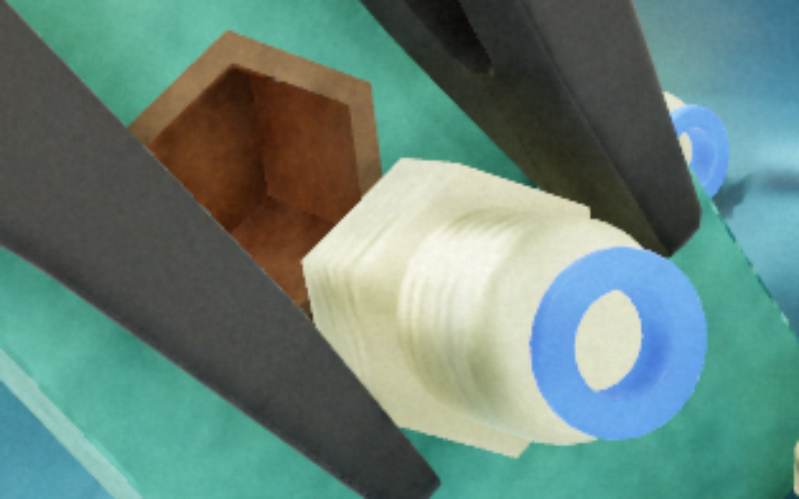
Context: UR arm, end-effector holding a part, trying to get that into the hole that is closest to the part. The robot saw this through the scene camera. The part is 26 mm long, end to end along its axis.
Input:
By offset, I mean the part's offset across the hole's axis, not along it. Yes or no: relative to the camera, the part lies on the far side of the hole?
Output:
Yes
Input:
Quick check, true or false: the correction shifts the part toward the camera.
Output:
True
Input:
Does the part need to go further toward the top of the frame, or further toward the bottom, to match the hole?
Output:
Further toward the top
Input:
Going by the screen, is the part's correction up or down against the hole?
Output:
The correction is up on the screen.
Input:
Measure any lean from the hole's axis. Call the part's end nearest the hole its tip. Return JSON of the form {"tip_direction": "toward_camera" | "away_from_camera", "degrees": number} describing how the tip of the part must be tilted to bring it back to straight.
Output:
{"tip_direction": "toward_camera", "degrees": 10.7}
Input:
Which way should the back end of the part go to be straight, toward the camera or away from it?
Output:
Away from the camera, by 10.7°.
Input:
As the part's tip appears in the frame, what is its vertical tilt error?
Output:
Tip tilted down
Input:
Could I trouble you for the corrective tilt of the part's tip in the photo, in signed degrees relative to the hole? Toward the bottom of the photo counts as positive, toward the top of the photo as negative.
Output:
-4.8°
